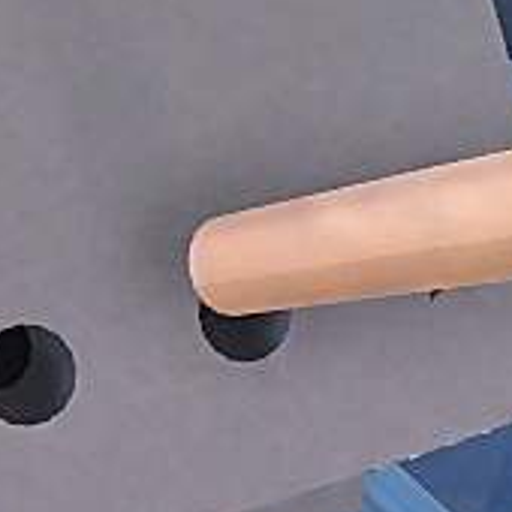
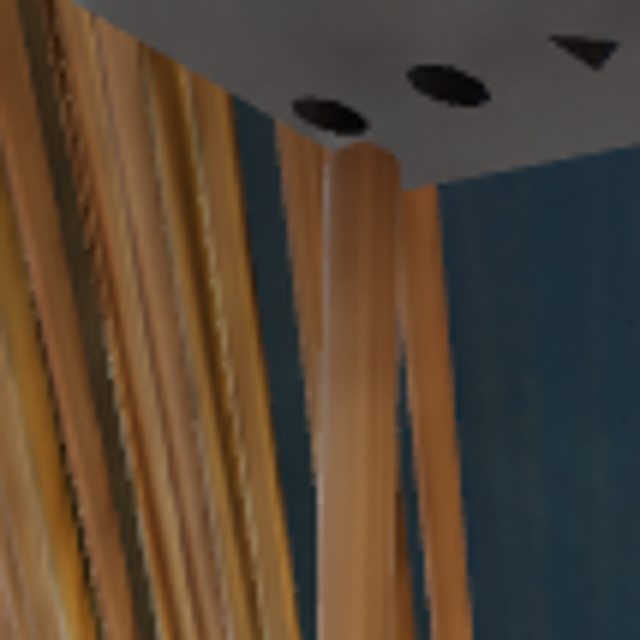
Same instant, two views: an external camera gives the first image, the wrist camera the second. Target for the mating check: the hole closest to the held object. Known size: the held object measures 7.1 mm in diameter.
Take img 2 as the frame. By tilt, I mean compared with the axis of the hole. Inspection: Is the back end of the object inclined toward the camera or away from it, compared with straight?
The back end is inclined 19.4° toward the camera.

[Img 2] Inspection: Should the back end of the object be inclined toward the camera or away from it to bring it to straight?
The back end should be inclined 19.4° away from the camera.

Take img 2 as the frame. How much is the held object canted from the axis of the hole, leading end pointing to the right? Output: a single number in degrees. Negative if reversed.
-10.9

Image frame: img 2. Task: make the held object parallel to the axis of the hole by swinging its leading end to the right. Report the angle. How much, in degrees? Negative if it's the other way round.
10.9

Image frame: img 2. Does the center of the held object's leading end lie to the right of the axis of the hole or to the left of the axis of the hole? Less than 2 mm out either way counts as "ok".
left

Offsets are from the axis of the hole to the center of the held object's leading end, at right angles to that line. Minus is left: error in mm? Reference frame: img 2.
-6.1 mm

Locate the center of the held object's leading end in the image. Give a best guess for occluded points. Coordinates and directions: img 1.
(223, 266)

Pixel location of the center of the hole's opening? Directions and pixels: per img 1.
(246, 312)

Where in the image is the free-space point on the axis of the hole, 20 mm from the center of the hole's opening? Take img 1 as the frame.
(344, 328)

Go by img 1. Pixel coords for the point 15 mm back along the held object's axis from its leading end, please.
(369, 240)

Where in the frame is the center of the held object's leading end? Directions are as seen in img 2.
(363, 165)

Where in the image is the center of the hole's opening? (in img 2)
(448, 86)

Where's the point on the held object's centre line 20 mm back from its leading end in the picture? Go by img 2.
(360, 359)

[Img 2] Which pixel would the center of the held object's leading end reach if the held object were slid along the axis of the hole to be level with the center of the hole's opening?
(385, 68)

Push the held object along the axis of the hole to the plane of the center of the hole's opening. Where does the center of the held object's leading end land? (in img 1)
(190, 265)

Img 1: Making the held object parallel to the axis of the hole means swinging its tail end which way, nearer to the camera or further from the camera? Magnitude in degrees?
20.2° nearer
